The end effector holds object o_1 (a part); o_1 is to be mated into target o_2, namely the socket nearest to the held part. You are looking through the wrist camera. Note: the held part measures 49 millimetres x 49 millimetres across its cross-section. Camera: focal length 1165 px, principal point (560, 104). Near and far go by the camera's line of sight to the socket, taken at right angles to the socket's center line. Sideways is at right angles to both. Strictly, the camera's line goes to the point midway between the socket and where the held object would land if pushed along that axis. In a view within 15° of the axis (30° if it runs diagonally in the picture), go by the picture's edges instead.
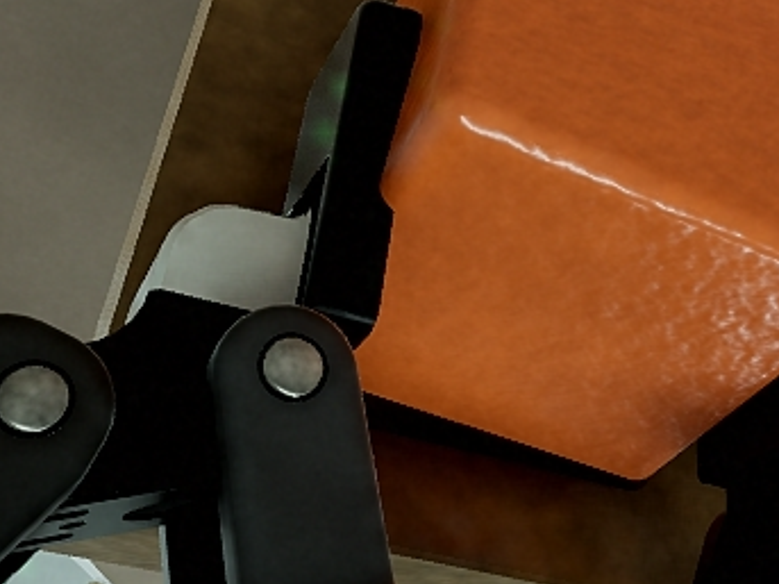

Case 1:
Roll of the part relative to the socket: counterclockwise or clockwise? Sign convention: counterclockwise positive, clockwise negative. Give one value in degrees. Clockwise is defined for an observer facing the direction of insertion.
-5
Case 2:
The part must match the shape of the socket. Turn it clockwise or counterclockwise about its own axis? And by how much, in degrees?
counterclockwise, 5 deg
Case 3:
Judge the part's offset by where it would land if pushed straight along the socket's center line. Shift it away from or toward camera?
Away
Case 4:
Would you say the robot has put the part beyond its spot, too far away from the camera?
No
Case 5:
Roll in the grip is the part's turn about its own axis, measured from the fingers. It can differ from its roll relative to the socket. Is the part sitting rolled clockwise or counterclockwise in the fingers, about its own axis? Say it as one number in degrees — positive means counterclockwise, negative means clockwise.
-6
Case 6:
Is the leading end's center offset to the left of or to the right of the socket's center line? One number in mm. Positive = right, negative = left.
-0.5
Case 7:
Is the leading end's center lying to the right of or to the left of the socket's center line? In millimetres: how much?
left, 0.5 mm
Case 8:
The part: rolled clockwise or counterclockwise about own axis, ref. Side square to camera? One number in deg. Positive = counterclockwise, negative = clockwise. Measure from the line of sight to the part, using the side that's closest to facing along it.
25
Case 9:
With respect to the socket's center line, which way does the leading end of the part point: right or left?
right
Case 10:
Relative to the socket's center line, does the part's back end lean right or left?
left
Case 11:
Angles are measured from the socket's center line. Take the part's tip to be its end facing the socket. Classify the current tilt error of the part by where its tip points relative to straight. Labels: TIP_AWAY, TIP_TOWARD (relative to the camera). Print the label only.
TIP_TOWARD
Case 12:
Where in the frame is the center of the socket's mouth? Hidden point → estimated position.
(489, 272)
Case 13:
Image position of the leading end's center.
(488, 267)
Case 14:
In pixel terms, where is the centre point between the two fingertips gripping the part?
(575, 97)
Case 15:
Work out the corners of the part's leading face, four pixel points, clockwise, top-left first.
(355, 73), (649, 194), (641, 489), (269, 367)
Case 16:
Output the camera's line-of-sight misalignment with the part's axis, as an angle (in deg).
41 deg
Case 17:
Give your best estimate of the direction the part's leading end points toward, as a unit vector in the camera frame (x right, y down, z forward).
[-0.46, 0.61, 0.65]
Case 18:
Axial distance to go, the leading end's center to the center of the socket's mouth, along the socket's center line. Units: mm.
4.2 mm
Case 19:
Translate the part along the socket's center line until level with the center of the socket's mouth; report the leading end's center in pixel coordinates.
(475, 281)
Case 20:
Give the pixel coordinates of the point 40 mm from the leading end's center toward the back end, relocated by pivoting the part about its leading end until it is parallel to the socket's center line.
(645, 108)
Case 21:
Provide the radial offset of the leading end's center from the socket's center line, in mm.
2.7 mm
